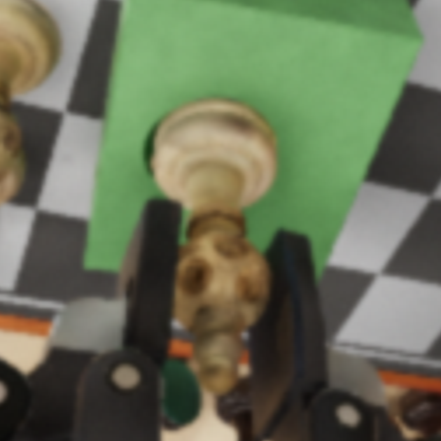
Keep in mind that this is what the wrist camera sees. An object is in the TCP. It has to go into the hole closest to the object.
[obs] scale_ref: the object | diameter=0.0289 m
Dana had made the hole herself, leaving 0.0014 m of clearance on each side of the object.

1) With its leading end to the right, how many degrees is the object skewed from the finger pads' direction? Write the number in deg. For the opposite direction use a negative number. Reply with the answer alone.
-1

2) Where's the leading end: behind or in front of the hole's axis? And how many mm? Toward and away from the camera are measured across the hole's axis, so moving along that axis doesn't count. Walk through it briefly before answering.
Leading end at (215, 143), hole at (210, 154)
Gap along the axis ≈ 0.3 mm
Pushed straight in, it lands at (215, 142)
Its miss has a component of 11.4 px toward the viewer
Scale that way ≈ 3.18 px/mm
Offset = 11.4 / 3.18 = 3.6 mm
Answer: 3.6 mm in front

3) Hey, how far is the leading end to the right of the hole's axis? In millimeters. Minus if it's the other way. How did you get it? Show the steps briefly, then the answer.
Leading end at (215, 143), hole at (210, 154)
Gap along the axis ≈ 0.3 mm
Pushed straight in, it lands at (215, 142)
Its miss has a component of 6.3 px to the right
Scale that way ≈ 4.21 px/mm
Offset = 6.3 / 4.21 = 1.5 mm
Answer: 1.5

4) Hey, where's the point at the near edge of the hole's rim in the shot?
(207, 101)

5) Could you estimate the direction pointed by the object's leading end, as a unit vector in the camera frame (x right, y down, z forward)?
[-0.10, -0.64, 0.76]

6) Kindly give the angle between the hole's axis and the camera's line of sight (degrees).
41

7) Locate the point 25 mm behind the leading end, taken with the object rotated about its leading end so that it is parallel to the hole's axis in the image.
(220, 218)

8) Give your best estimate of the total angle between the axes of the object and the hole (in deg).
1
